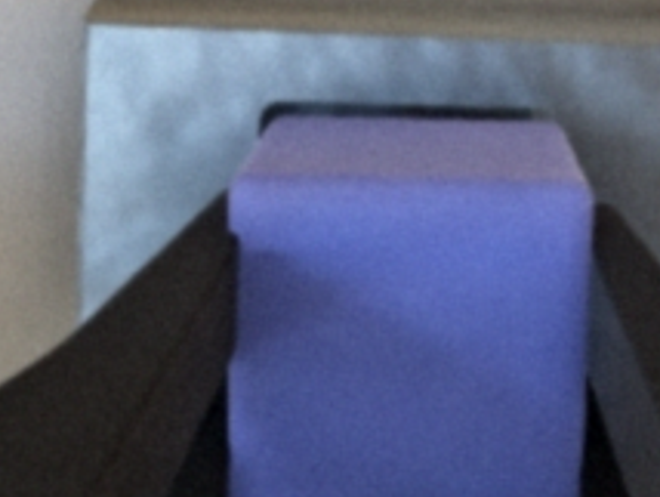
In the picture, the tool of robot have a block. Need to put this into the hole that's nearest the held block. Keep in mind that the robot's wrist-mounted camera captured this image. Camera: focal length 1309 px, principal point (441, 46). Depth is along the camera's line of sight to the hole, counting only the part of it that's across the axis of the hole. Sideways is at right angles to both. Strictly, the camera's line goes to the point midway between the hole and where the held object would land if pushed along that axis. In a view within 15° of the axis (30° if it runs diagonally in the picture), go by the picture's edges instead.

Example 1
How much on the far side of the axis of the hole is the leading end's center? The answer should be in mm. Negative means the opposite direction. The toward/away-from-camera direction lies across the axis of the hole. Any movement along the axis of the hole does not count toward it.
0

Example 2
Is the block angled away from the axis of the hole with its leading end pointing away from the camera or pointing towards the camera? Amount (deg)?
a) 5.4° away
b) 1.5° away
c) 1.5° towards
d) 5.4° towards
a

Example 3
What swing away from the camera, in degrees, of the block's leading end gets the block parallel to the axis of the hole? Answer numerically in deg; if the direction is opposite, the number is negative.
-5.4

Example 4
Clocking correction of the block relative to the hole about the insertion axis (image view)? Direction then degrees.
CW 2.3 deg

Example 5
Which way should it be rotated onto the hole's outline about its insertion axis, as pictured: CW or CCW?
CW

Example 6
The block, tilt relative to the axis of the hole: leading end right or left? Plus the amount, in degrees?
Right, 8.3°

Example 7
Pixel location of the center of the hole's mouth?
(404, 259)

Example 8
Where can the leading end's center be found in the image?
(413, 267)

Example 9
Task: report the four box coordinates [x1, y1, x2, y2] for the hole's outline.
[246, 100, 560, 409]

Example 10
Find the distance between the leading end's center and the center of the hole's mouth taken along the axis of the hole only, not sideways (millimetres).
3 mm

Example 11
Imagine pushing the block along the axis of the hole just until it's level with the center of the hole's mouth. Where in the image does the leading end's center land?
(408, 256)

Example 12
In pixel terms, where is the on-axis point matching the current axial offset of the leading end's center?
(408, 270)
